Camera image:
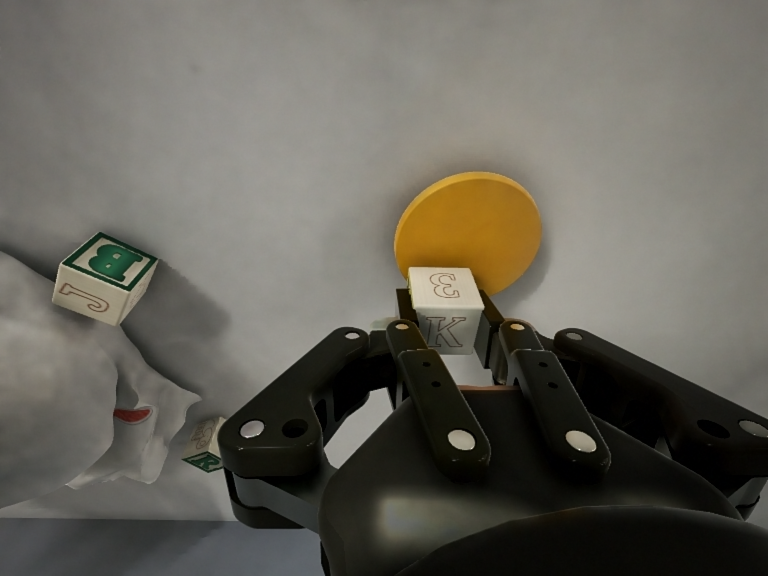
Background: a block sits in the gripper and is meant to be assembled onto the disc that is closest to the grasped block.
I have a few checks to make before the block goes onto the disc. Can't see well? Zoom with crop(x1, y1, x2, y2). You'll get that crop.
crop(290, 120, 620, 450)
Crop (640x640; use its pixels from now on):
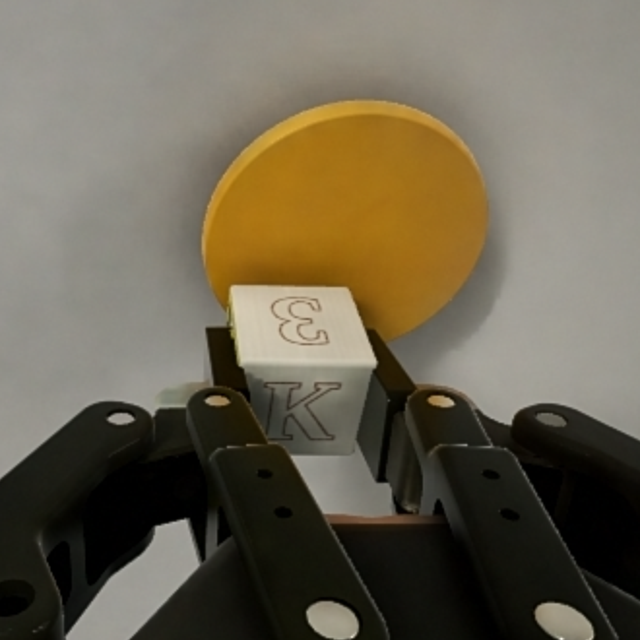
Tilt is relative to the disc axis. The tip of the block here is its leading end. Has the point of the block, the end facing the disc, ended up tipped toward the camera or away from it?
Away from it
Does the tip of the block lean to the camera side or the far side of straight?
It leans to the far side, by 2°.
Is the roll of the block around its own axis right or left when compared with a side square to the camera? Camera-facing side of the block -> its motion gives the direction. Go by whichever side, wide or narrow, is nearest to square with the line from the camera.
right
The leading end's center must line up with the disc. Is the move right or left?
right
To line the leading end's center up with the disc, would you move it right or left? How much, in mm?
21 mm right
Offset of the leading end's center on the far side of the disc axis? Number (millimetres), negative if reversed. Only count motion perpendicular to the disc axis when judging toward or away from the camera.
14
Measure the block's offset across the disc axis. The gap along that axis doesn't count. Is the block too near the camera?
No
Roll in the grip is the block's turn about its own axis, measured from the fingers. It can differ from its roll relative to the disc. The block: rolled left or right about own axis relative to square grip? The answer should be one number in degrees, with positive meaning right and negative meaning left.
1
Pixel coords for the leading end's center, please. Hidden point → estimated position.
(282, 331)
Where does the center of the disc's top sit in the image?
(344, 249)
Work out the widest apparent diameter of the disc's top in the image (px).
293
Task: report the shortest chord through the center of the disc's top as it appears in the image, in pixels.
233
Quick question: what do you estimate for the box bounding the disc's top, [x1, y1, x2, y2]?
[204, 111, 489, 355]
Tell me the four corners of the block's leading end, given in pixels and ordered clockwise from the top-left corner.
(229, 283), (349, 284), (330, 375), (221, 374)
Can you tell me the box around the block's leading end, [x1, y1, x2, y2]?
[221, 283, 349, 375]
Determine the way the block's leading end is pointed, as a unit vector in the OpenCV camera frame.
[-0.02, -0.60, 0.80]
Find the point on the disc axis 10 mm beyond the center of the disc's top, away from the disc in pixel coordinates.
(353, 272)
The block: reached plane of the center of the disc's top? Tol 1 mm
no
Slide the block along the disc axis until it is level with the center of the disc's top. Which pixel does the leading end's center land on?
(278, 314)
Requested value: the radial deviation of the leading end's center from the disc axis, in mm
26
